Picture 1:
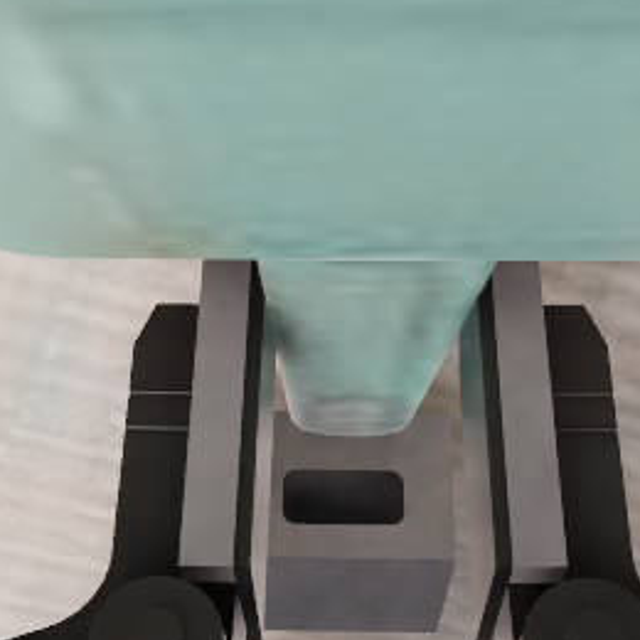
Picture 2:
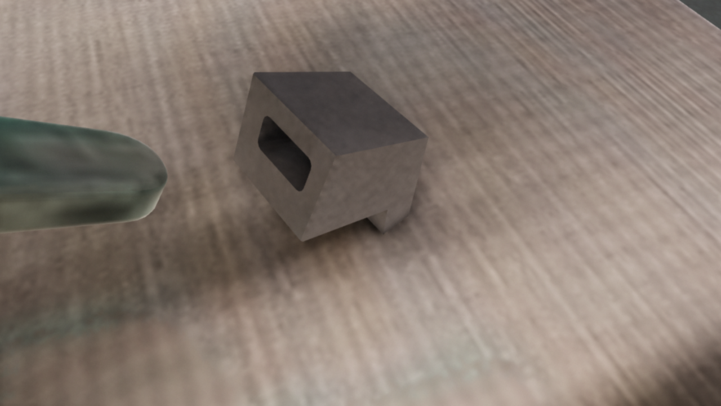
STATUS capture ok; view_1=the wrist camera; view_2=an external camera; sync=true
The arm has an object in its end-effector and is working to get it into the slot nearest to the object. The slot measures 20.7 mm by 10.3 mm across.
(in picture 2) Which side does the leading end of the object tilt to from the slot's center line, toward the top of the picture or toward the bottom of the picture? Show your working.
Leading end at (157, 175)
10 mm back along its center line: (103, 174)
If it were straight, that would be at (100, 185)
The difference has a component of 10.9 px toward the top of the picture
At about 5.67 px/mm, that's 10.9 / 5.67 = 1.9 mm
Its rear end leans asin(1.9 / 10) = 11° that way, so its leading end points toward the bottom of the picture
=> down

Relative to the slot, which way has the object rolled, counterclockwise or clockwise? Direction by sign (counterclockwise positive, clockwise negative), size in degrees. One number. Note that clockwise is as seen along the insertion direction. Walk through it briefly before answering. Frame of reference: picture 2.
Across its leading end, its midline runs from (149, 193) to (165, 157)
Matched to the slot, that would run from (149, 193) to (165, 157)
So it's rolled about 0°
=> 0

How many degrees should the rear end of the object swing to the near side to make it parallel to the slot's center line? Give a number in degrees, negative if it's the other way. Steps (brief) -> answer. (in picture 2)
If it were straight, the object would be seen about 70° from end-on
It's seen about 60° from end-on
Its rear end leans 70 - 60 = 10° to the near side, so its leading end points to the far side
=> -10
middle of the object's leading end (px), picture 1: (350, 408)
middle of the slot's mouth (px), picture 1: (343, 497)
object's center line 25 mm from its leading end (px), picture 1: (356, 365)
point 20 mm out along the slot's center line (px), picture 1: (347, 442)
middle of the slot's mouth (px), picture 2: (282, 153)
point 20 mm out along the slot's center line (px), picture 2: (208, 166)
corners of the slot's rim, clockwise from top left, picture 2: (265, 112), (313, 162), (301, 195), (256, 145)
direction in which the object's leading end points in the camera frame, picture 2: [0.55, -0.03, 0.83]
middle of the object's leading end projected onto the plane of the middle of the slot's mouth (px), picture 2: (282, 153)
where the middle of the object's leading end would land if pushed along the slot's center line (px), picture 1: (343, 496)

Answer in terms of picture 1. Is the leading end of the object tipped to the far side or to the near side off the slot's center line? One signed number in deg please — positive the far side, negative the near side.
16
